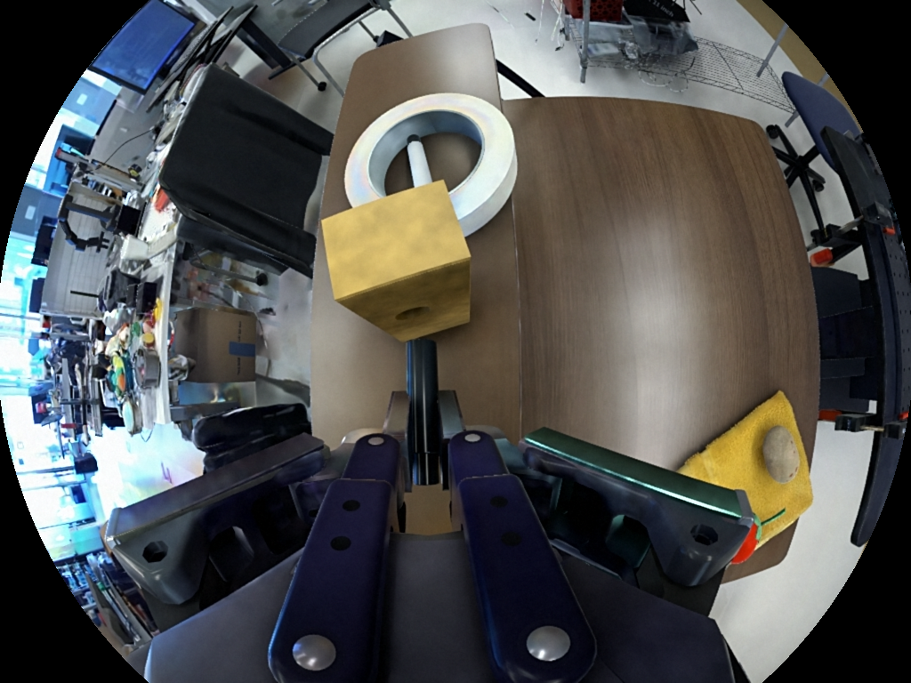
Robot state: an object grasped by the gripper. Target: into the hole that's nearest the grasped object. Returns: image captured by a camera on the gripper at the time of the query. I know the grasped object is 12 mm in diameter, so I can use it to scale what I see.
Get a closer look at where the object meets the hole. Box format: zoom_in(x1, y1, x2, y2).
zoom_in(260, 230, 490, 460)
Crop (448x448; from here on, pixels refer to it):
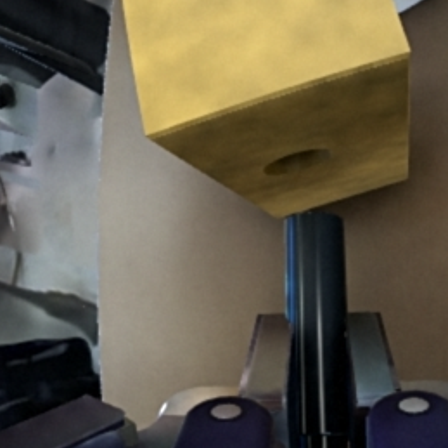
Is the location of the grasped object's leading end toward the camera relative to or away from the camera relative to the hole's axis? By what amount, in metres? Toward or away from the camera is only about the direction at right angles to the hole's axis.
0.0023 m toward
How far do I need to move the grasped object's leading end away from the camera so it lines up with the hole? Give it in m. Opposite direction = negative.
+0.0023
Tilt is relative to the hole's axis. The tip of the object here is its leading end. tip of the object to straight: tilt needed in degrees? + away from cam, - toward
-10°
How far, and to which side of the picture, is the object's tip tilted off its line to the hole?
14° to the right
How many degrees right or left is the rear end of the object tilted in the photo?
14° left.
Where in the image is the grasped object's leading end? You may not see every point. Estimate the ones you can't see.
(314, 220)
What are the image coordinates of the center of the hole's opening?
(297, 162)
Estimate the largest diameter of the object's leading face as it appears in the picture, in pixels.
59
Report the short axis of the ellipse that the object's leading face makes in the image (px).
19
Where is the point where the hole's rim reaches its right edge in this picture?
(332, 152)
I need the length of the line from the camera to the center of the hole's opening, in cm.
12.9 cm
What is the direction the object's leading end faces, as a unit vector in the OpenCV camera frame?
[-0.05, -0.95, 0.32]
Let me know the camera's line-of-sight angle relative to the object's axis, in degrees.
72
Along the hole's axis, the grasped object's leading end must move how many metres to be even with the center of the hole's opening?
0.0132 m
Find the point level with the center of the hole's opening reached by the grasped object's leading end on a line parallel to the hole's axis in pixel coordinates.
(297, 159)
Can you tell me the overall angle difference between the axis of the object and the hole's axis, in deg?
17
